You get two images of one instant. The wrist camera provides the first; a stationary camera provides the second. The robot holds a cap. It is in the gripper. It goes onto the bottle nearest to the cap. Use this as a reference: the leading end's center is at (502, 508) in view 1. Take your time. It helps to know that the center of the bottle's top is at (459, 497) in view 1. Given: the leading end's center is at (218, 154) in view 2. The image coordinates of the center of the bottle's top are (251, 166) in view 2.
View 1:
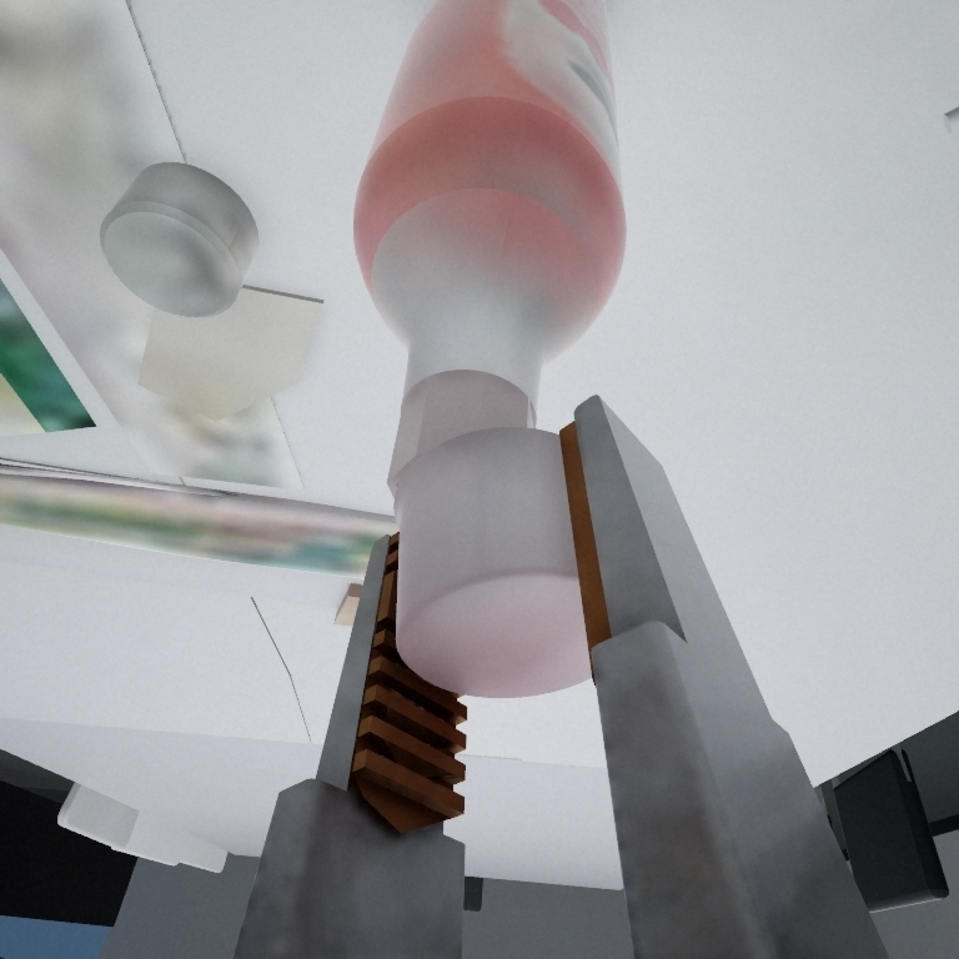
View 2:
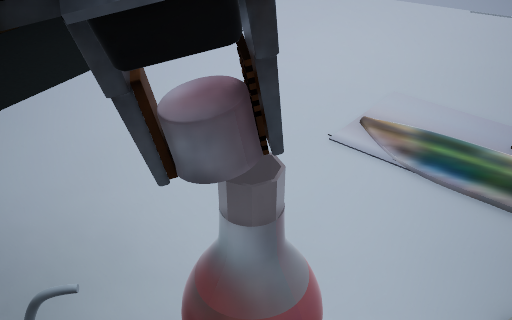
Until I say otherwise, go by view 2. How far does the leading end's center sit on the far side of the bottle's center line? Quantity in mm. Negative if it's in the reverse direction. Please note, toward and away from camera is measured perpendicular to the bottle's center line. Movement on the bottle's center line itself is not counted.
-3.8
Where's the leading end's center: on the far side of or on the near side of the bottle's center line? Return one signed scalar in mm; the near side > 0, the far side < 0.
3.8
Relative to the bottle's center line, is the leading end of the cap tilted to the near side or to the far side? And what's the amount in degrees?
far side, 2 deg
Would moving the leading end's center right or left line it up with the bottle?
right
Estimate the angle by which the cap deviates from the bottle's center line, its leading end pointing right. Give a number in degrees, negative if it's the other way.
11
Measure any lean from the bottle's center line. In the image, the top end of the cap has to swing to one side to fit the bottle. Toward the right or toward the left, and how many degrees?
Toward the right, 11°
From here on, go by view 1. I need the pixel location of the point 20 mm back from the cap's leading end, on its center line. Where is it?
(516, 628)
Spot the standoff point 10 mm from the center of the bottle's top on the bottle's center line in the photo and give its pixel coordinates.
(453, 548)
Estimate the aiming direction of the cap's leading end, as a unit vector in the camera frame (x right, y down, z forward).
[-0.06, -0.71, 0.70]
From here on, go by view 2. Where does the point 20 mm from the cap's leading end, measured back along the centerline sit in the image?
(203, 103)
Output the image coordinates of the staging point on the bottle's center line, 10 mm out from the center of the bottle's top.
(251, 143)
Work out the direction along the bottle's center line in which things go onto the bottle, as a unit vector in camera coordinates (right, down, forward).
[0.00, 0.83, 0.56]
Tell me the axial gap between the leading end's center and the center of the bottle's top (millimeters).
8.4 mm
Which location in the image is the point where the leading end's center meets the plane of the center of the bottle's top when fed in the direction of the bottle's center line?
(219, 174)
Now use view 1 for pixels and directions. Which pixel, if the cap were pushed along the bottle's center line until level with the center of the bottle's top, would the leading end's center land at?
(505, 464)
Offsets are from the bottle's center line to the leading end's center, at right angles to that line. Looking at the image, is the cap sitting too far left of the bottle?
No
